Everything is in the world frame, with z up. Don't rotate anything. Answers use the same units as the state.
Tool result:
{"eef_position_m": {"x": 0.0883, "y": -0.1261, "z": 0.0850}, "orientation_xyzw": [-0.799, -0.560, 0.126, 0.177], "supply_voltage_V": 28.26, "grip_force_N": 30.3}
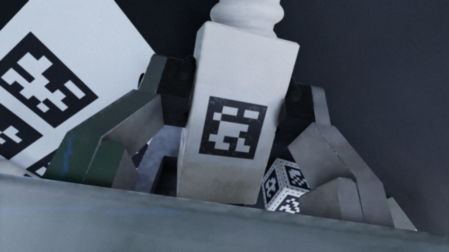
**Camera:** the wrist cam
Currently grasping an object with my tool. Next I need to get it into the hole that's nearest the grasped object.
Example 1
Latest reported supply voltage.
28.26 V
